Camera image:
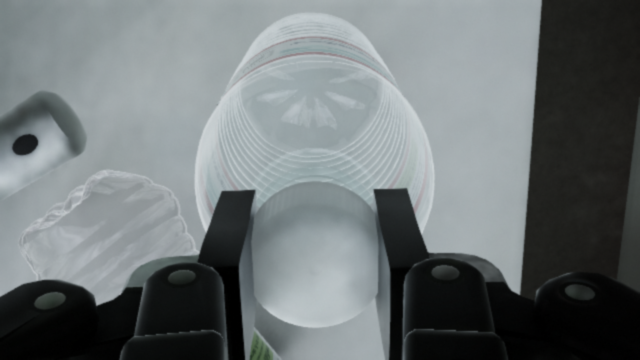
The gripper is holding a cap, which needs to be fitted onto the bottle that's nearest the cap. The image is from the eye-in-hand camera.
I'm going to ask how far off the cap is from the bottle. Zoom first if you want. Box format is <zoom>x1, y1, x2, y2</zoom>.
<zoom>200, 90, 470, 360</zoom>
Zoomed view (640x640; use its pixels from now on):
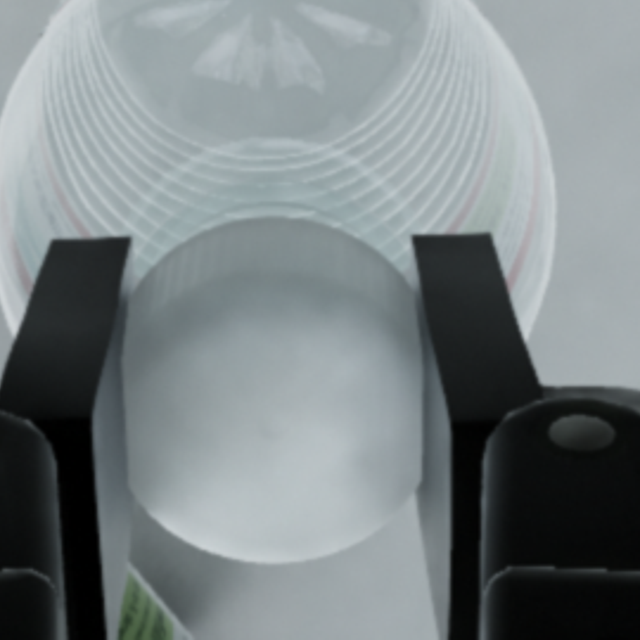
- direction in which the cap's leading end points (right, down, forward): [0.00, -0.37, 0.93]
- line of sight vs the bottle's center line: 21°
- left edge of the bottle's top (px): [115, 339]
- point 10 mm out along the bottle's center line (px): [274, 376]
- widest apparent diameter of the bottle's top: 316 px
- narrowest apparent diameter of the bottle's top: 287 px
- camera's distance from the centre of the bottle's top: 15.6 cm
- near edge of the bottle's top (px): [267, 181]
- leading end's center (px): [274, 363]
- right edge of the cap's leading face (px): [433, 359]
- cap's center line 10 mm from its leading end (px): [273, 419]
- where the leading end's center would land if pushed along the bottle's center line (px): [272, 335]
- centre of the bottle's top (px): [273, 333]
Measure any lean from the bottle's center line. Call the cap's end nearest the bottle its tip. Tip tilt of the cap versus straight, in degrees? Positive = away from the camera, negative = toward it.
-4°
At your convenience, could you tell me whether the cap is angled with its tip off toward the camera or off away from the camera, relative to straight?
Toward
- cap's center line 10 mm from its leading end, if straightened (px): [275, 410]
